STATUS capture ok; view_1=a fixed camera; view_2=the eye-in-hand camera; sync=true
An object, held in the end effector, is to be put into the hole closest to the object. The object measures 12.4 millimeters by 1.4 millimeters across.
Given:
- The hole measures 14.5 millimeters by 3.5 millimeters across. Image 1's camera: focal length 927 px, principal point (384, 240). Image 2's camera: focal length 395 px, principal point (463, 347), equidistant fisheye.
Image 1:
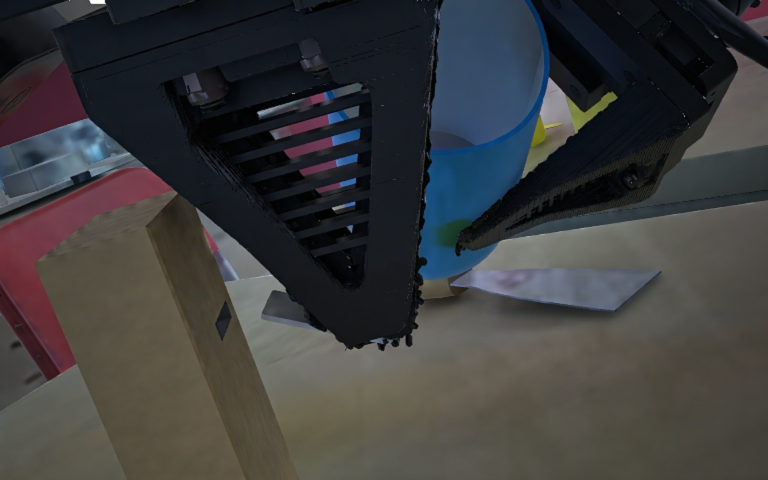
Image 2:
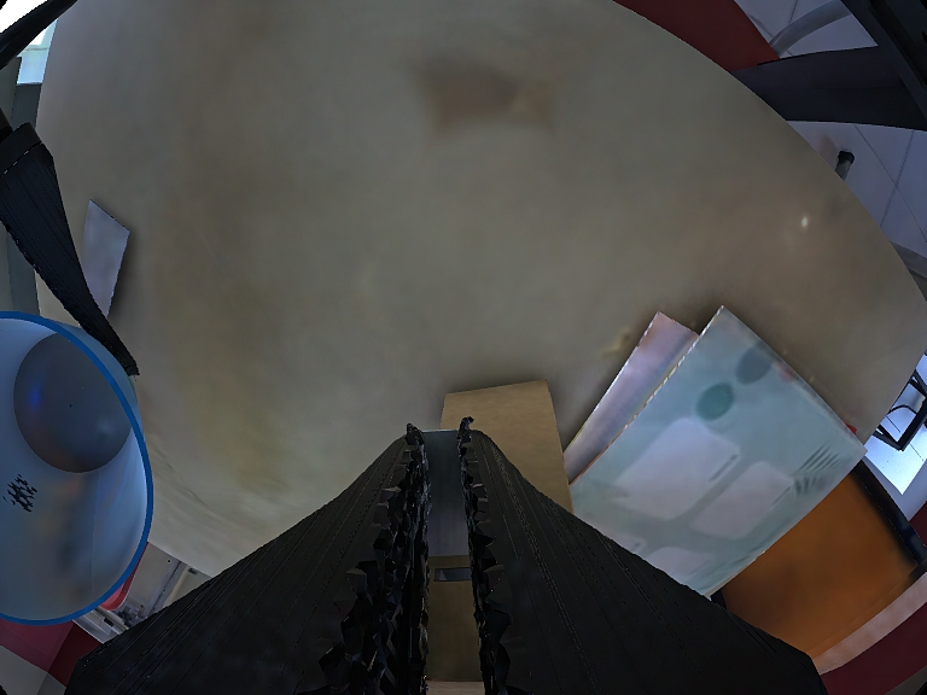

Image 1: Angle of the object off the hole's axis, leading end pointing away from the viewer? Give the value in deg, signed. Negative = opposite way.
-3
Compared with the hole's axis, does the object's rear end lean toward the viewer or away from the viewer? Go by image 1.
away
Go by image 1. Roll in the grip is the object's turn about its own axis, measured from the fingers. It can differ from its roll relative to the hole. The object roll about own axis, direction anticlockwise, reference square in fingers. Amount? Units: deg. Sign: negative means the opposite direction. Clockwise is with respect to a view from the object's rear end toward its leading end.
1
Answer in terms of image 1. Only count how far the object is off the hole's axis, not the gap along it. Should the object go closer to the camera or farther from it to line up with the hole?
Closer
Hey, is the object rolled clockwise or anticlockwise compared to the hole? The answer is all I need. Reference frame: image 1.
anticlockwise
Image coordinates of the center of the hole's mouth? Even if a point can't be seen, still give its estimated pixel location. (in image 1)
(223, 320)
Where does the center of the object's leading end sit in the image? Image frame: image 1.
(266, 303)
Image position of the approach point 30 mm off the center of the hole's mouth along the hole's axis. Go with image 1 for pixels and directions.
(350, 278)
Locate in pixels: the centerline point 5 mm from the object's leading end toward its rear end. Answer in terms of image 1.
(287, 308)
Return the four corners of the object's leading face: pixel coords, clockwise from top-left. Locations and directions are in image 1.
(271, 289), (270, 294), (260, 319), (260, 313)
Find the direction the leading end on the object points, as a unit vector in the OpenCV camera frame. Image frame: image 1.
[-0.98, -0.20, 0.00]
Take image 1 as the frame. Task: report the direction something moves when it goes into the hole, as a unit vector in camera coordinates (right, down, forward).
[-0.95, 0.31, 0.04]
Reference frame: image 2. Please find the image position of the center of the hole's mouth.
(467, 573)
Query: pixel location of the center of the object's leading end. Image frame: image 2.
(453, 554)
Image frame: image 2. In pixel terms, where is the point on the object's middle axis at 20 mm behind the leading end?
(446, 477)
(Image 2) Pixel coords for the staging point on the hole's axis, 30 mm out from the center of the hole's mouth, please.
(438, 501)
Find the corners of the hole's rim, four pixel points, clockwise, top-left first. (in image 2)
(440, 569), (495, 566), (495, 577), (439, 580)
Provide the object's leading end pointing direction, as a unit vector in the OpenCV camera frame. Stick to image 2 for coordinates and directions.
[0.07, 1.00, -0.04]
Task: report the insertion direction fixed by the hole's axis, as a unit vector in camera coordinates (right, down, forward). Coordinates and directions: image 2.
[0.21, 0.87, 0.44]
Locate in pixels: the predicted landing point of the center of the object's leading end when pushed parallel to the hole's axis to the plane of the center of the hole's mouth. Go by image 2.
(461, 574)
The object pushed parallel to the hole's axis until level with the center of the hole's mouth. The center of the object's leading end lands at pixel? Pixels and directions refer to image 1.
(224, 317)
